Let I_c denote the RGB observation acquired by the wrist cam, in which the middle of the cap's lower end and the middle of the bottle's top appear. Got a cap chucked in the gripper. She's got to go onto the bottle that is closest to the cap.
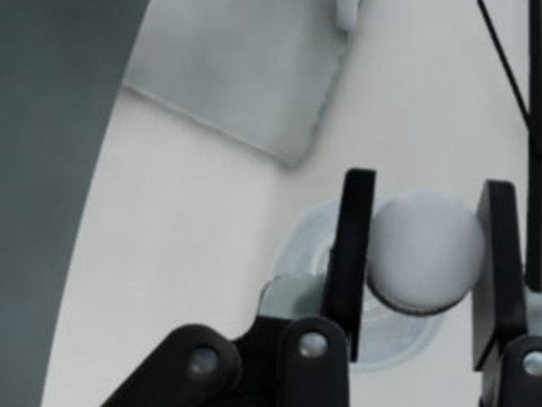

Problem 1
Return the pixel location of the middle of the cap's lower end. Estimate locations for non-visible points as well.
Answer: x=419, y=258
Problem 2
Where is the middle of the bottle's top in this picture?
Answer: x=362, y=269
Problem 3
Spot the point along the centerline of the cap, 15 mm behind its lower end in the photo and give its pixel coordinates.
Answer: x=426, y=249
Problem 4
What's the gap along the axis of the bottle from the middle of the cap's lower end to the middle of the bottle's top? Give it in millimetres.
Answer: Can't tell exactly when looking along the axis: probably 23 to 41 mm. A side view would help.
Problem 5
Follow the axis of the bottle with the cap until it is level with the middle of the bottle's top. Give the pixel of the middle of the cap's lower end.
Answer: x=411, y=269
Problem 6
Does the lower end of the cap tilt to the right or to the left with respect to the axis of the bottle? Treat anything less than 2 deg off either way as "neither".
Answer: neither
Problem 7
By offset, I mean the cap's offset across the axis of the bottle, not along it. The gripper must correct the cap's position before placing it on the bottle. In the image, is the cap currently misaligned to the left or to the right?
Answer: To the right
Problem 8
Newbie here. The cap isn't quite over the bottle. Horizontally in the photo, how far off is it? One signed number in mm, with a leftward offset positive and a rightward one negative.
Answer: -12.9 mm
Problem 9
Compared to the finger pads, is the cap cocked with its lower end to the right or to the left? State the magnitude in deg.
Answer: 0 deg
